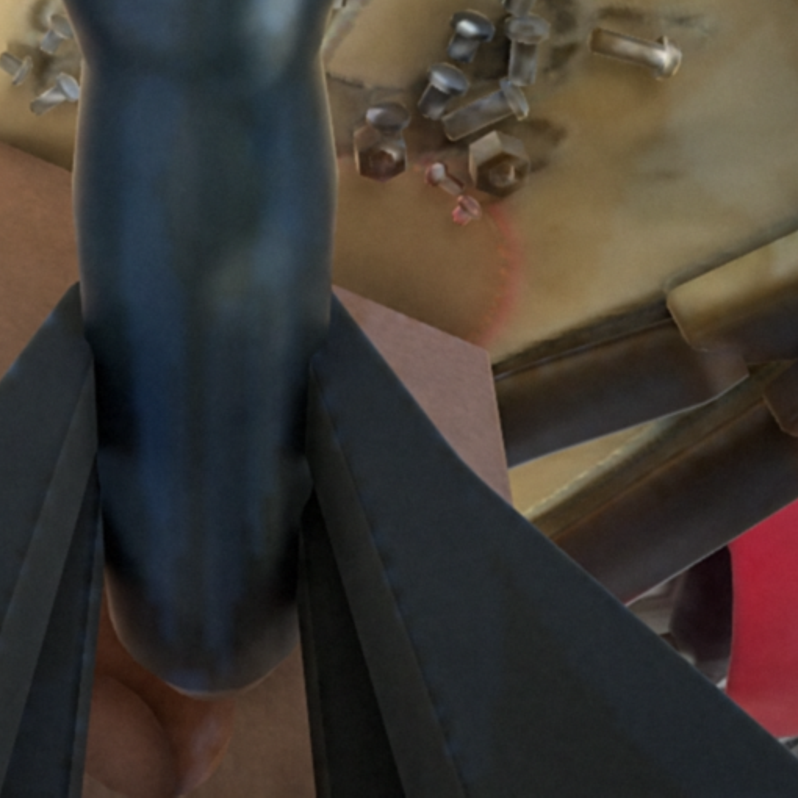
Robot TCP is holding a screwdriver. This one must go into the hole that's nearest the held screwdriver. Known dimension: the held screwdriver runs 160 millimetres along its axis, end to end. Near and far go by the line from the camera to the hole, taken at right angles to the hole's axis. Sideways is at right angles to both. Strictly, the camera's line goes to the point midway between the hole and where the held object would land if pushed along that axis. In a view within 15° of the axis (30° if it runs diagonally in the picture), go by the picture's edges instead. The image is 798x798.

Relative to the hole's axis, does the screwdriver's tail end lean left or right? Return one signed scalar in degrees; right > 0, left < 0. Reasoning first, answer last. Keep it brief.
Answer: Leading end at [214, 633]
50 mm back along its center line: [206, 200]
If it were straight, that would be at [471, 249]
The difference has a component of 241.9 px left
At about 13.19 px/mm, that's 241.9 / 13.19 = 18.3 mm
Its tail end leans asin(18.3 / 50) = 21° that way, so its leading end points right
=> -21

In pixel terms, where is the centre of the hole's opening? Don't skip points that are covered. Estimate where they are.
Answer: [141, 684]

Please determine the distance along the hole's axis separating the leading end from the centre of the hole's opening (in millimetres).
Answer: 10.2 mm

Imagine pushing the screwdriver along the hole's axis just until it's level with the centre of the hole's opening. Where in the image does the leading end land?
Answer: [173, 694]

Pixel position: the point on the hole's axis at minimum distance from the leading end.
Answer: [181, 622]

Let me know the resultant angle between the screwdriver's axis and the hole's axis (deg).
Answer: 24 degrees
